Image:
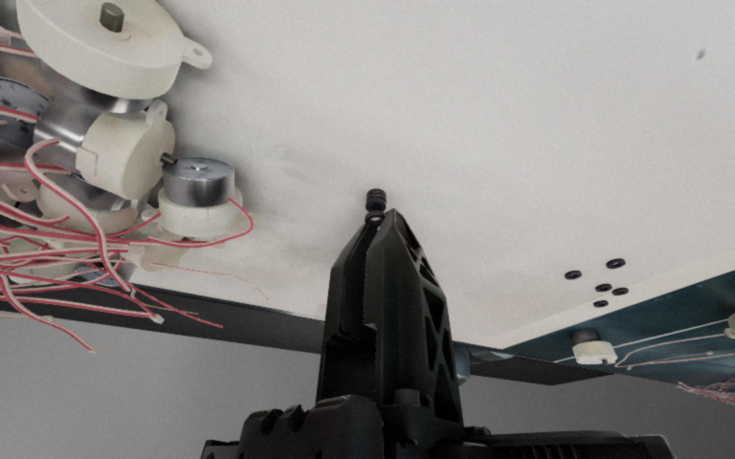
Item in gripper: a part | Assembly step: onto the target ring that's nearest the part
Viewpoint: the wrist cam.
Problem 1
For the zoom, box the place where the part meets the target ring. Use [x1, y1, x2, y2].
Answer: [300, 160, 400, 260]
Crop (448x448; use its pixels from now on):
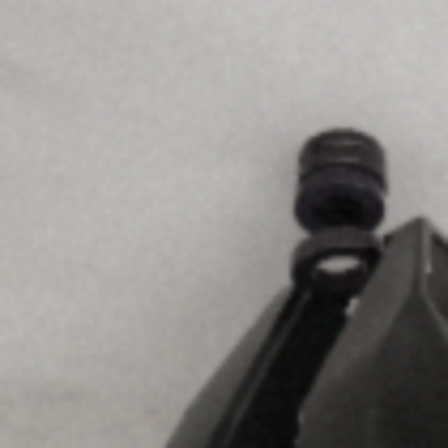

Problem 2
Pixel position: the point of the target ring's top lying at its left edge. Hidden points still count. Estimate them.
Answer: (292, 212)

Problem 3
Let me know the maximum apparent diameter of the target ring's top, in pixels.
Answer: 92 px

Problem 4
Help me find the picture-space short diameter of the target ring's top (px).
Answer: 61 px

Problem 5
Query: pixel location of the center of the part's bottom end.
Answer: (338, 256)

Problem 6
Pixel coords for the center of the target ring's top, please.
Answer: (339, 213)

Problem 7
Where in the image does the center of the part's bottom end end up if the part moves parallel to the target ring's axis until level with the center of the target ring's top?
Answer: (339, 183)

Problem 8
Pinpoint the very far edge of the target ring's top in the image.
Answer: (338, 243)

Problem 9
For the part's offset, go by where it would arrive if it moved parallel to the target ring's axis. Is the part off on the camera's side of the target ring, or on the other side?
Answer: the camera's side

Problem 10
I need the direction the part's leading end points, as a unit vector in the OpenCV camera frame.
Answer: [-0.08, -0.83, 0.55]

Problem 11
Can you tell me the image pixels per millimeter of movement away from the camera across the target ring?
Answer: 6.5
